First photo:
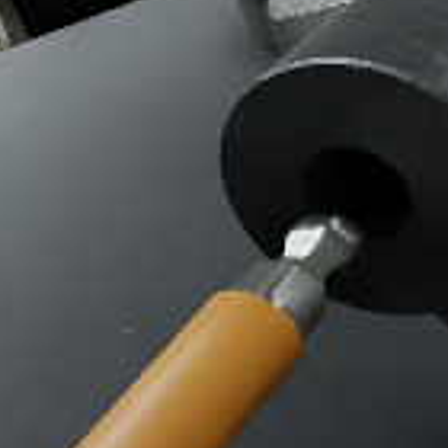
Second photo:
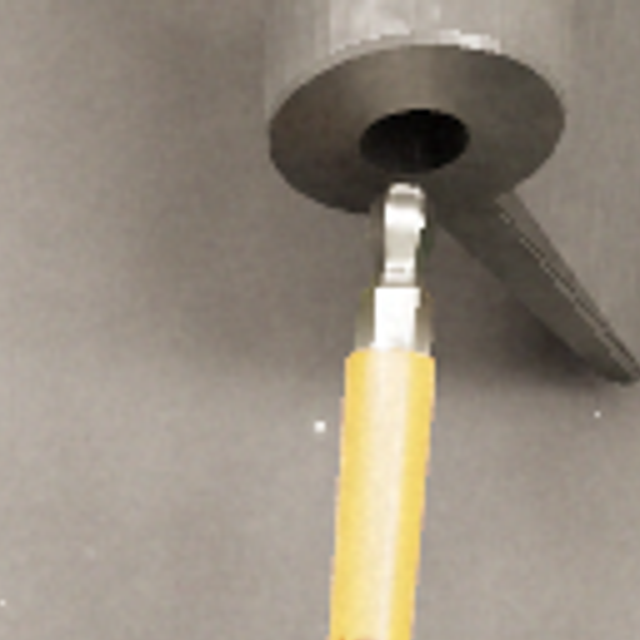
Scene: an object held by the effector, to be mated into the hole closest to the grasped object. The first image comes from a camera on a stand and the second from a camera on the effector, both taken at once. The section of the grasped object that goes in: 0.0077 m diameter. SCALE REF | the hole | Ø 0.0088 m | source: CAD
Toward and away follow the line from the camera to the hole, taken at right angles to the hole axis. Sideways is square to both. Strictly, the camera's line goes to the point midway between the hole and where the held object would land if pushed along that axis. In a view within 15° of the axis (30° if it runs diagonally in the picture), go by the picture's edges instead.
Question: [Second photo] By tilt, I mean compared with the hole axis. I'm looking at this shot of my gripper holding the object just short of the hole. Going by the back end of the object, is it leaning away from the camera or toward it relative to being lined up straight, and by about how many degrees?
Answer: Away from the camera, 7°

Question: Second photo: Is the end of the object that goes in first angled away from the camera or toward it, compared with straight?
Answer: toward

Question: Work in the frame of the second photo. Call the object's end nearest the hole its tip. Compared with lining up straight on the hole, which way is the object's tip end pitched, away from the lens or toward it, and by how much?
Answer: Toward the lens, 7°

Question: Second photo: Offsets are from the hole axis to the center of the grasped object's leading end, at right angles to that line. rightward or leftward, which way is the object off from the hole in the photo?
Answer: leftward

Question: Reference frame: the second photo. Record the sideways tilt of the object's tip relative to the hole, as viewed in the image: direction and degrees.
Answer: Right, 5°

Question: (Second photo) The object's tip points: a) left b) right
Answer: b

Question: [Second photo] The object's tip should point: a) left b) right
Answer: a

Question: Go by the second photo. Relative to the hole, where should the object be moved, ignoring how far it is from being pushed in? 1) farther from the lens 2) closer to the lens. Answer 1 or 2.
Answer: 2
